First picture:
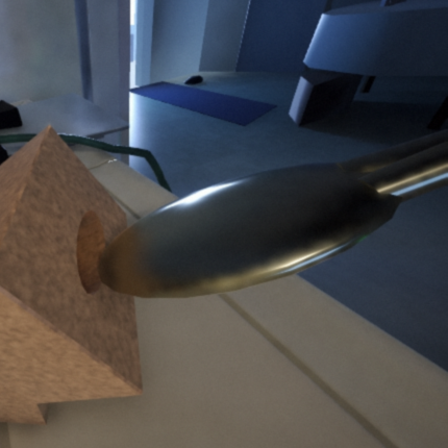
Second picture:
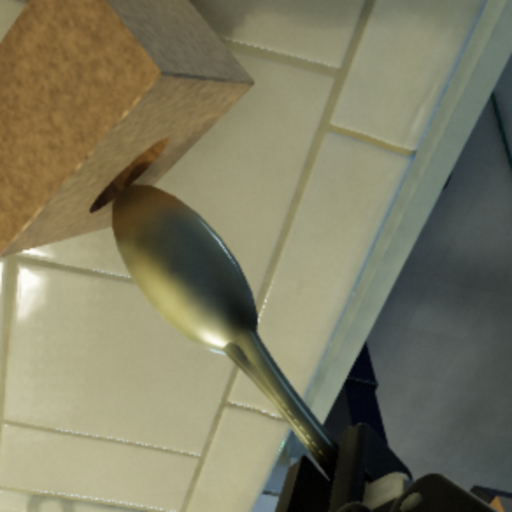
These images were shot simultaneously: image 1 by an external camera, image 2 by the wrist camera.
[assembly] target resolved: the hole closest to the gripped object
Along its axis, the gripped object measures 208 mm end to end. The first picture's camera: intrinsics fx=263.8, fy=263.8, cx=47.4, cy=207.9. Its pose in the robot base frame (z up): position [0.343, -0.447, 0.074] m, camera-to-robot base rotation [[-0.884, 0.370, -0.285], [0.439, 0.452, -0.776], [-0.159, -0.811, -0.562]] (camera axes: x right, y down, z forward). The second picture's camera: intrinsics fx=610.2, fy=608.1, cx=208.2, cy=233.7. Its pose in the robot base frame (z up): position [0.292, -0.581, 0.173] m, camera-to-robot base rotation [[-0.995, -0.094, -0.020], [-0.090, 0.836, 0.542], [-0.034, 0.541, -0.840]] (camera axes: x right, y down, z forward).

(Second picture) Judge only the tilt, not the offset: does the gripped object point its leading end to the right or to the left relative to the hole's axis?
left
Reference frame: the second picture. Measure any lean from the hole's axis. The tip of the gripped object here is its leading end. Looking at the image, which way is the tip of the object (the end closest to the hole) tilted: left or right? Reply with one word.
left
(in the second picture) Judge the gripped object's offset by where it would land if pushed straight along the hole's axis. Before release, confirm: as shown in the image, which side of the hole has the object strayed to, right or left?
Left
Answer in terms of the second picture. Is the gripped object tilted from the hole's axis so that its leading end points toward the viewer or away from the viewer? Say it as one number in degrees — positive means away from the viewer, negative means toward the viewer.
-3
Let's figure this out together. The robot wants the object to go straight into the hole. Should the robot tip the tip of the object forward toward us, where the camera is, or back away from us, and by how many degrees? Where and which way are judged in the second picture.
Back away from us, 3 degrees.
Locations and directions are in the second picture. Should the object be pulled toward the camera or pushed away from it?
pulled
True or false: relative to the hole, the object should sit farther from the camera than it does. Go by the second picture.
False
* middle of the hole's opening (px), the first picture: (92, 246)
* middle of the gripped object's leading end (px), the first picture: (97, 269)
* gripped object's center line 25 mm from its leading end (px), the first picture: (186, 239)
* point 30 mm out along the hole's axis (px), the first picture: (192, 201)
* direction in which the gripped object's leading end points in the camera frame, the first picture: [-0.77, 0.40, 0.50]
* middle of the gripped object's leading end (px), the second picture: (119, 190)
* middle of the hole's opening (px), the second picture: (128, 176)
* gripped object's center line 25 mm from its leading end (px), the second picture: (171, 256)
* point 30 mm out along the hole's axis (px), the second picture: (190, 259)
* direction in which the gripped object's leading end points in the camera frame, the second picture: [-0.62, -0.78, 0.10]
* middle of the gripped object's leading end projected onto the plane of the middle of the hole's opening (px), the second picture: (119, 190)
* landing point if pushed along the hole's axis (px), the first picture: (96, 269)
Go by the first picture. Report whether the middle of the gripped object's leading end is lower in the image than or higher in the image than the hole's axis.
lower
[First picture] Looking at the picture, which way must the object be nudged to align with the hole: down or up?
Up
